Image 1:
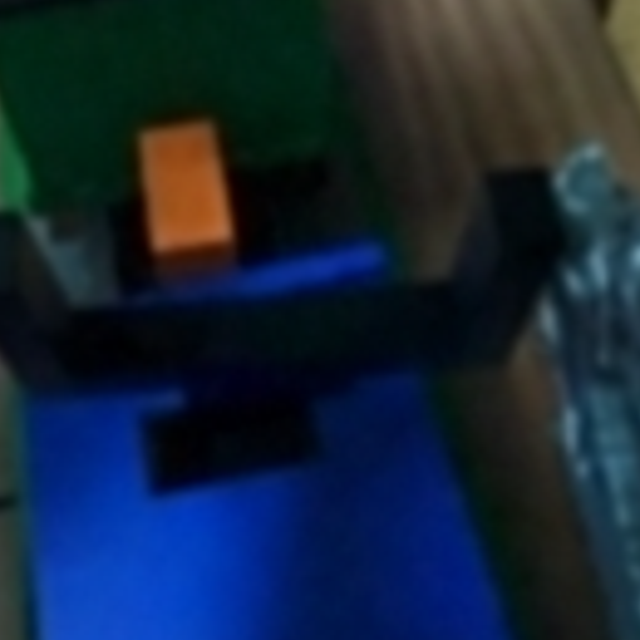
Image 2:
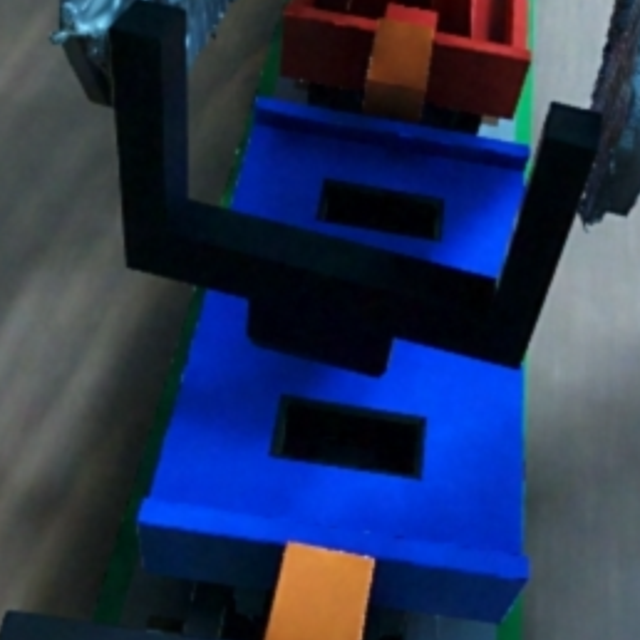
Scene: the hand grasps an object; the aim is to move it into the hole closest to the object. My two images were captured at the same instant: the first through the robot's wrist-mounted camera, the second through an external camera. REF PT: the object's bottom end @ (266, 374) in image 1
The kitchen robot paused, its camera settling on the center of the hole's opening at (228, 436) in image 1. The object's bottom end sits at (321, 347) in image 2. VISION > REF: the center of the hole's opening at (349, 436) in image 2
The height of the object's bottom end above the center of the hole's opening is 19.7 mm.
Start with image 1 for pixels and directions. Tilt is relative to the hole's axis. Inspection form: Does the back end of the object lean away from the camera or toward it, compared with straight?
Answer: The back end leans 7° toward the camera.
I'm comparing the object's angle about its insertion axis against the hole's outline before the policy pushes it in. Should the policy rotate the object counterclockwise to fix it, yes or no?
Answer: Yes.
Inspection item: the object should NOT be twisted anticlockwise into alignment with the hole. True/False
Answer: False
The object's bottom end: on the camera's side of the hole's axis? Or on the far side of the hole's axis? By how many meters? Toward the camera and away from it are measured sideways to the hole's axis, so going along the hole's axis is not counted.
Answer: 0.001 m to the camera's side
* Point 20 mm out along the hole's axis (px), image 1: (213, 375)
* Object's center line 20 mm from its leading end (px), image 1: (261, 317)
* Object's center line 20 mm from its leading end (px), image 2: (336, 236)
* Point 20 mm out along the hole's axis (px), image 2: (365, 360)
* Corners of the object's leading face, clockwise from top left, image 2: (263, 313), (393, 347), (381, 383), (247, 347)
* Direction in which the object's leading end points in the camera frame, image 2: [-0.15, 0.68, 0.72]
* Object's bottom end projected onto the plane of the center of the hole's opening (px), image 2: (310, 423)
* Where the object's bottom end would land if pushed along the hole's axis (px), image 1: (276, 434)
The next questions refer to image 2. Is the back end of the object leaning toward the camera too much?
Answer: No
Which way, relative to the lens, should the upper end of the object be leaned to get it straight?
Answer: Toward the lens
